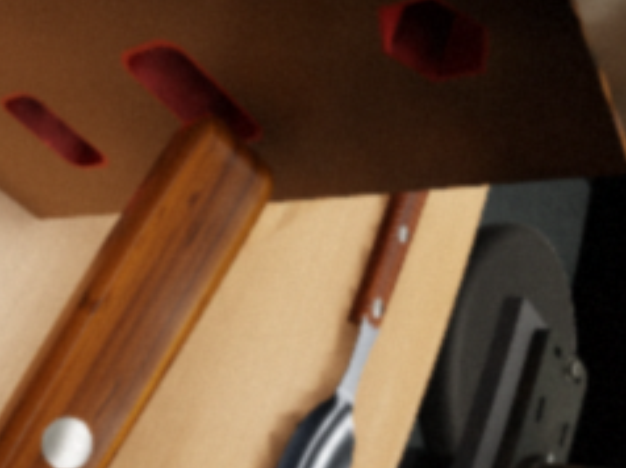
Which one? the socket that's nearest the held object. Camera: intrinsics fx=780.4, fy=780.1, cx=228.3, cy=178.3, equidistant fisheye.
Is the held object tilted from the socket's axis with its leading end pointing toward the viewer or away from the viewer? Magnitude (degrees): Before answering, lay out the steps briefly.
If it were straight, the held object would be seen about 62° from end-on
It's seen about 58° from end-on
Its rear end leans 62 - 58 = 4° toward the viewer, so its leading end points away from the viewer
So: 4° away
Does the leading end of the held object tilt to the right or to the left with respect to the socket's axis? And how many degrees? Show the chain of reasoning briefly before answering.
Leading end at [236, 142]
50 mm back along its center line: [75, 407]
If it were straight, that would be at [97, 422]
The difference has a component of 26.7 px to the left
At about 7.18 px/mm, that's 26.7 / 7.18 = 3.7 mm
Its rear end leans asin(3.7 / 50) = 4° that way, so its leading end points to the right
So: 4° right
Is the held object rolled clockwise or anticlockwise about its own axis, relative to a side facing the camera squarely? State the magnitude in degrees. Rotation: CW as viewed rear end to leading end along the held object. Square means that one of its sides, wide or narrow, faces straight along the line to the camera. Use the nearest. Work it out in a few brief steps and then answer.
Across its leading end, its midline runs from [203, 110] to [269, 172]
Square to the camera, that would run from [196, 117] to [277, 166]
So it's rolled about 21° clockwise
So: 21° clockwise
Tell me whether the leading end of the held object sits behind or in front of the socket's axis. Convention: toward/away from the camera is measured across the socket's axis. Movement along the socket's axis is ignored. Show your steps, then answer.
Leading end at [236, 142], socket at [192, 97]
Gap along the axis ≈ 2.5 mm
Pushed straight in, it lands at [242, 130]
Its miss has a component of 5.5 px away from the viewer
Scale that way ≈ 3.03 px/mm
Offset = 5.5 / 3.03 = 1.8 mm
So: Behind
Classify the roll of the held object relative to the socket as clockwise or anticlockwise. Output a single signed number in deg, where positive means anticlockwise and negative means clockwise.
+10
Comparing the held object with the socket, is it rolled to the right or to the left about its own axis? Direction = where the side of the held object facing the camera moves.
Left
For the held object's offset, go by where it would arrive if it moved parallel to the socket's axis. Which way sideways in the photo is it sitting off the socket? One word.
right
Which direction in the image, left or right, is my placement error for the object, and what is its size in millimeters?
Right, 9.9 mm
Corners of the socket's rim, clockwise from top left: [118, 59], [171, 41], [266, 135], [209, 144]
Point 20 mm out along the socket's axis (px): [136, 197]
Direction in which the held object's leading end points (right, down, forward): [0.45, -0.75, 0.49]
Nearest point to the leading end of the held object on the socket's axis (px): [185, 109]
